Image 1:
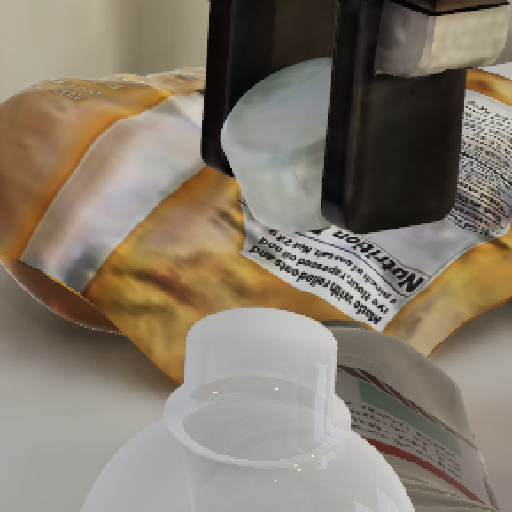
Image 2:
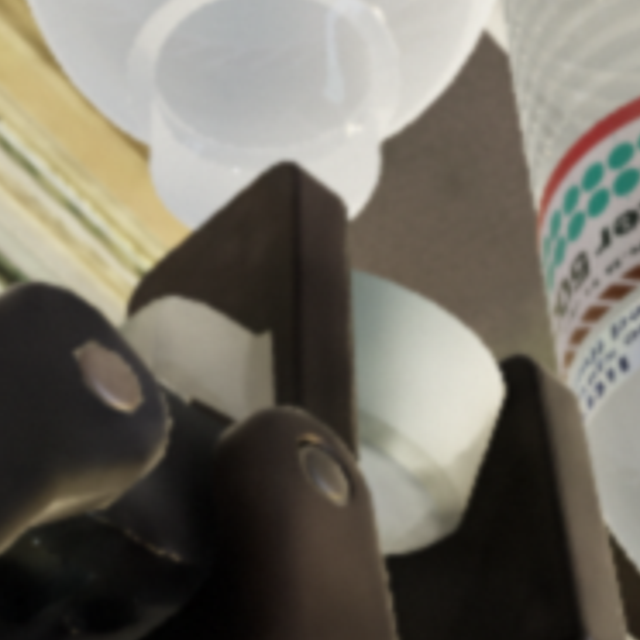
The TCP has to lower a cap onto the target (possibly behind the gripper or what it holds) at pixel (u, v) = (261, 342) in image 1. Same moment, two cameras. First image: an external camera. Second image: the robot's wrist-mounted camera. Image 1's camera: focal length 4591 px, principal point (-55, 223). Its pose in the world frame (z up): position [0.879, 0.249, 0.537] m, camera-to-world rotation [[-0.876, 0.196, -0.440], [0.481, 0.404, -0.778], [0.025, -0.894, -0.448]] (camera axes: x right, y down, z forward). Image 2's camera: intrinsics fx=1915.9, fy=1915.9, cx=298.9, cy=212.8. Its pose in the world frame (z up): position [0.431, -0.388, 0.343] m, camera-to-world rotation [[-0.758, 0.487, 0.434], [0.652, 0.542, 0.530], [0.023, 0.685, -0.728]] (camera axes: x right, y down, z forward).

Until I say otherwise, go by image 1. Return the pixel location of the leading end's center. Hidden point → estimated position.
(330, 176)

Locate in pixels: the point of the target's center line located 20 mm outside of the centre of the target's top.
(269, 230)

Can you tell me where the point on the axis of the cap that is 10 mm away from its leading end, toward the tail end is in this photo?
(308, 126)

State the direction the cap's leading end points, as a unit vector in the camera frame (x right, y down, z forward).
[0.38, 0.77, 0.51]

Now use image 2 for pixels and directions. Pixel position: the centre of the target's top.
(265, 166)

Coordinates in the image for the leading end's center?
(362, 353)

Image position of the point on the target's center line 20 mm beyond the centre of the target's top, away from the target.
(267, 304)

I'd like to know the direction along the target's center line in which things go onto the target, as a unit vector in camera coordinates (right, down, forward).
[-0.02, -0.68, 0.73]

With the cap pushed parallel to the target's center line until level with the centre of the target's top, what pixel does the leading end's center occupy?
(349, 144)

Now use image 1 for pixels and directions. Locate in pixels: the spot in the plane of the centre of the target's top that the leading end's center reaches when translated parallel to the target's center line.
(318, 341)

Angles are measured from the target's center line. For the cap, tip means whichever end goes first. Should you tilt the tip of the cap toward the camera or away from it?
toward

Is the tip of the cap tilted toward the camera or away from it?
away

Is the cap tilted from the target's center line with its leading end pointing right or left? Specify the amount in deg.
Right, 23°

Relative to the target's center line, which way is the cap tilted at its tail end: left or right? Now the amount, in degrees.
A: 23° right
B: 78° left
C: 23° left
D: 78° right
C

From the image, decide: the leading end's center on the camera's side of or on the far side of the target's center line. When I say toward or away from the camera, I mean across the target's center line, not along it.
Far side
